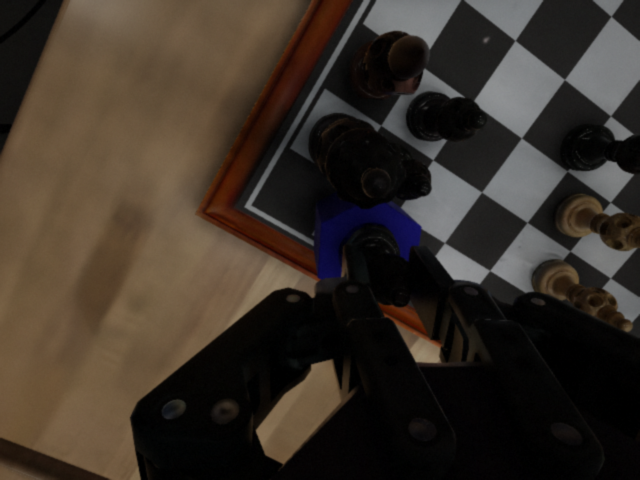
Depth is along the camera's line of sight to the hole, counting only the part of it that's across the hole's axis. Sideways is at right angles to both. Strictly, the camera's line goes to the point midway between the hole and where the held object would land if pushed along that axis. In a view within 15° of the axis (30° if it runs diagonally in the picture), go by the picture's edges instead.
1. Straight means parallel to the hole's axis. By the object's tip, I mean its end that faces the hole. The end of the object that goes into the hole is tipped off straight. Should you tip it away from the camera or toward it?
toward
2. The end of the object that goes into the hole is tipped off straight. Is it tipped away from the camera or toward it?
away
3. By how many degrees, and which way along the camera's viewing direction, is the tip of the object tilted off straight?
7° away from the camera
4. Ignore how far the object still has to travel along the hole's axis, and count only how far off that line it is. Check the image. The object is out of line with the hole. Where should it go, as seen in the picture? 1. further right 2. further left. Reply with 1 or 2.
2
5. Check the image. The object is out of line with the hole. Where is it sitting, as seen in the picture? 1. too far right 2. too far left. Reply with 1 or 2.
1
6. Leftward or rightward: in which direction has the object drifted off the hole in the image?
Rightward
